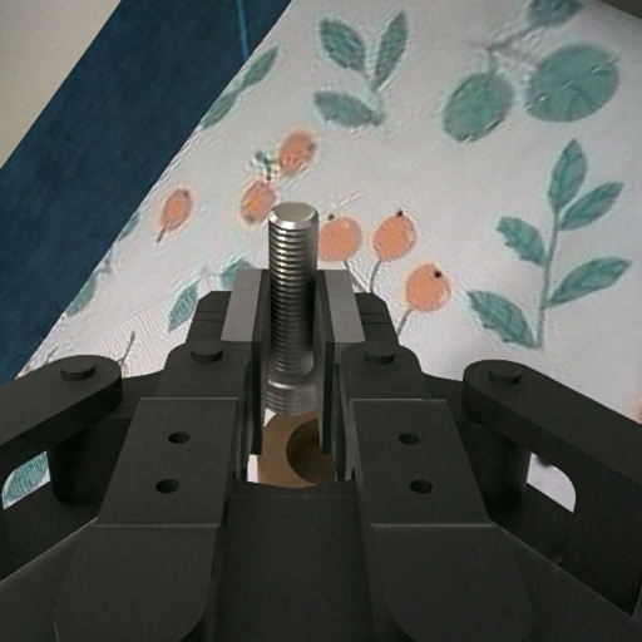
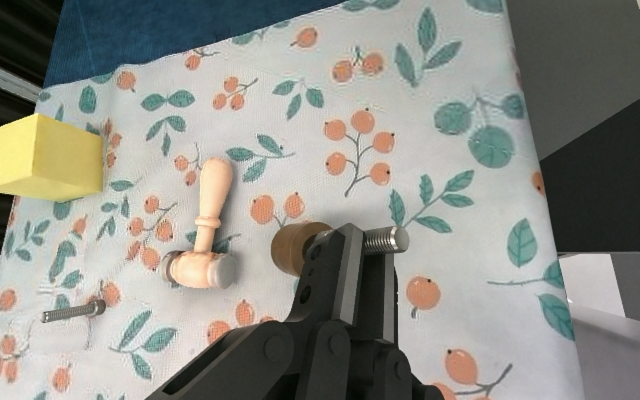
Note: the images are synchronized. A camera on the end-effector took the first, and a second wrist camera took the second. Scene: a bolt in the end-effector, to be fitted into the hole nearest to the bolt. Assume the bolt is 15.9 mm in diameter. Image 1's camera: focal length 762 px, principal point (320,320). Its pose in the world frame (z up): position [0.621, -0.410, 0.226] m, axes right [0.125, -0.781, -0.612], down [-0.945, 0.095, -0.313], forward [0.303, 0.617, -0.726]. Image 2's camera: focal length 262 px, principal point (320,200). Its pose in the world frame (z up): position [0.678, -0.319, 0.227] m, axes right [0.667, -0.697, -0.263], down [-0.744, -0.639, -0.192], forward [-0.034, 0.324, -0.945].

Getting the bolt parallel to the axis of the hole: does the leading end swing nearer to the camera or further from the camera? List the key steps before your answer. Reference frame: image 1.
If it were straight, the bolt would be seen about 38° from end-on
It's seen about 44° from end-on
Its tail end leans 44 - 38 = 6° further from the camera, so its leading end points nearer to the camera
So: Further

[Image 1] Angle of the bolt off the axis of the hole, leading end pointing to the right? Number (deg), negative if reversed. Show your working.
Leading end at (291,393)
30 mm back along its center line: (292,291)
If it were straight, that would be at (294,302)
The difference has a component of 2.3 px to the left
At about 4.87 px/mm, that's 2.3 / 4.87 = 0.5 mm
Its tail end leans asin(0.5 / 30) = 1° that way, so its leading end points to the right
So: 1

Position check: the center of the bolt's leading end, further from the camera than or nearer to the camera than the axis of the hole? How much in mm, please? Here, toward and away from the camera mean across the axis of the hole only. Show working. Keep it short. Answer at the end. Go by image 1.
Image 1: leading end at (291,393), hole at (326,450)
Image 2: leading end at (325,246), hole at (317,251)
Let g be the gap along the axis, d the offset away from image 1's camera, and s the offset to the right in image 1
s ≈ -9.5 mm
In image 1 it looks 12.3 mm out along the axis: 0.56 g + 0.83 d + 0.04 s = 12.3
In image 2 it looks -2.9 mm across the axis (down is positive): -0.92 d + 0.38 s = -2.9
Solving: g = 23.8 mm, d = -0.8 mm
So: 0.8 mm nearer
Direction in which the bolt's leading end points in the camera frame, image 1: [-0.04, 0.76, 0.65]
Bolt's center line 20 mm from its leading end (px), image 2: (349,244)
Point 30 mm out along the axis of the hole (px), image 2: (346,255)
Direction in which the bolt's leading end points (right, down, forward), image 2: [-0.52, 0.21, 0.83]
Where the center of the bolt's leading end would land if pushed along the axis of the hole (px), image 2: (305,244)
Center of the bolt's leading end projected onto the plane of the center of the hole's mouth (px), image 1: (289,450)

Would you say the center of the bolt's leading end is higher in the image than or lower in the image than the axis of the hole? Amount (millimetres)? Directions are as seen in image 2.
3.1 mm higher

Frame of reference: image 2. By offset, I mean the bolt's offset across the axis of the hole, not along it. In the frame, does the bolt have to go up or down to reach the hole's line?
It has to go down in the frame.
